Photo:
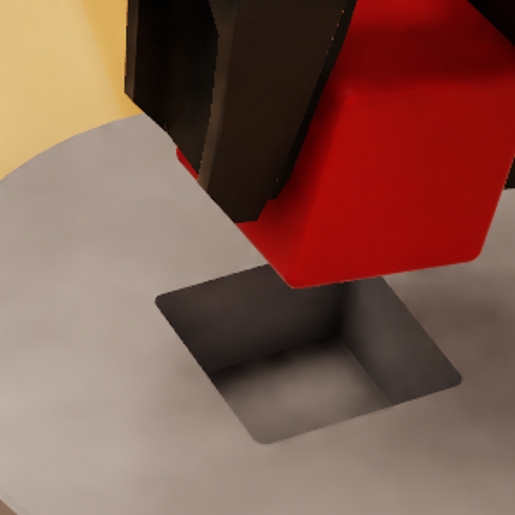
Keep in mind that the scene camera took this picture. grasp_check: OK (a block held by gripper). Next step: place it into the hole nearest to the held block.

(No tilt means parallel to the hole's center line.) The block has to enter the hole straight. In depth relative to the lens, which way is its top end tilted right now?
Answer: Away from the lens

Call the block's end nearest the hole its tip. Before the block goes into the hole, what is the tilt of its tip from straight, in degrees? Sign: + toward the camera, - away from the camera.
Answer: +8°

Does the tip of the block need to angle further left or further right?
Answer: Further right

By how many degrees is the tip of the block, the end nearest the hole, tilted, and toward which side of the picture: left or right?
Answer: 7° to the left

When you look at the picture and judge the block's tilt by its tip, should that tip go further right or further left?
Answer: The tip should go further right.

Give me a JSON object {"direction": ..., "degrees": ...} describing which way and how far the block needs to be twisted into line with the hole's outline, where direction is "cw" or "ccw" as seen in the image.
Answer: {"direction": "cw", "degrees": 2}

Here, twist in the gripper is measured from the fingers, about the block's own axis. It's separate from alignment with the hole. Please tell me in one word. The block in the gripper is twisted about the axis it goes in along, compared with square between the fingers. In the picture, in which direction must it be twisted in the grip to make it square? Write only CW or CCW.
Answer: CW

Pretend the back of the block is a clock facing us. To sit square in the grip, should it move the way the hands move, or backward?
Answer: It should move the way the hands move, 3°.
